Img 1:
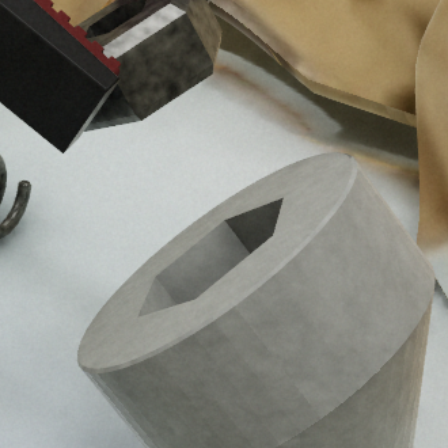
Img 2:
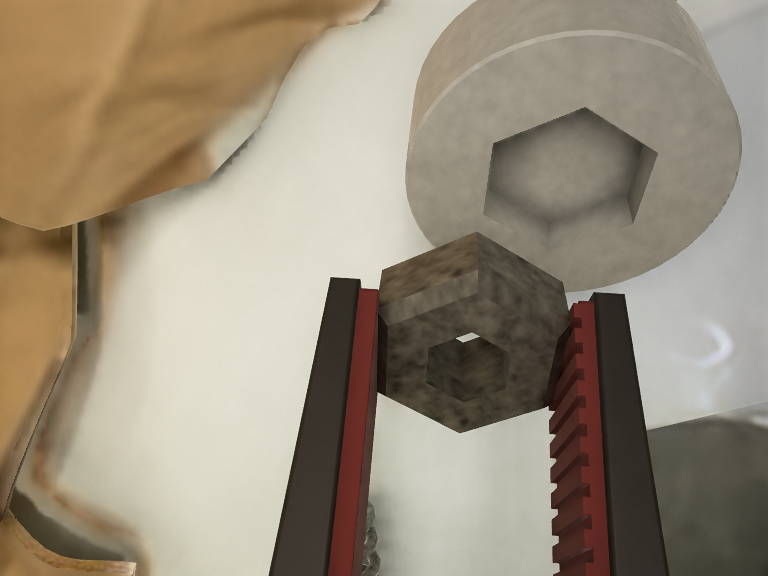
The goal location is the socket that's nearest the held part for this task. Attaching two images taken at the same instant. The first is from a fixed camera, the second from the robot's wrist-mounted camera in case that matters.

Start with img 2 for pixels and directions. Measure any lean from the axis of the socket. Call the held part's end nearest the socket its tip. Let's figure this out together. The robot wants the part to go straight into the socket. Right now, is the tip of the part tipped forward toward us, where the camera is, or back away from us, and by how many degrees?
Back away from us, 11 degrees.

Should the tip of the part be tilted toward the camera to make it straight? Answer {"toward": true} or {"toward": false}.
{"toward": true}

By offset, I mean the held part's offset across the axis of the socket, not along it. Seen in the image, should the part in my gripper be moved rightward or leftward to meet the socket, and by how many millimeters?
Rightward, 19.5 mm

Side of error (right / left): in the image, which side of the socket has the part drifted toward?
Left

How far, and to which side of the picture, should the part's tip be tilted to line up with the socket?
2° to the right

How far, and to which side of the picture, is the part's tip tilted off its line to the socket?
2° to the left

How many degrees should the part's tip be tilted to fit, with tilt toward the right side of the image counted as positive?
2°

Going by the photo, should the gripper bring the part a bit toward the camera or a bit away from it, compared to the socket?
A bit toward the camera, 2.2 mm.

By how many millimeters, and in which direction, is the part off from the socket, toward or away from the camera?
2.2 mm away from the camera

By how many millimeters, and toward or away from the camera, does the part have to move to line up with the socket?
2.2 mm toward the camera.
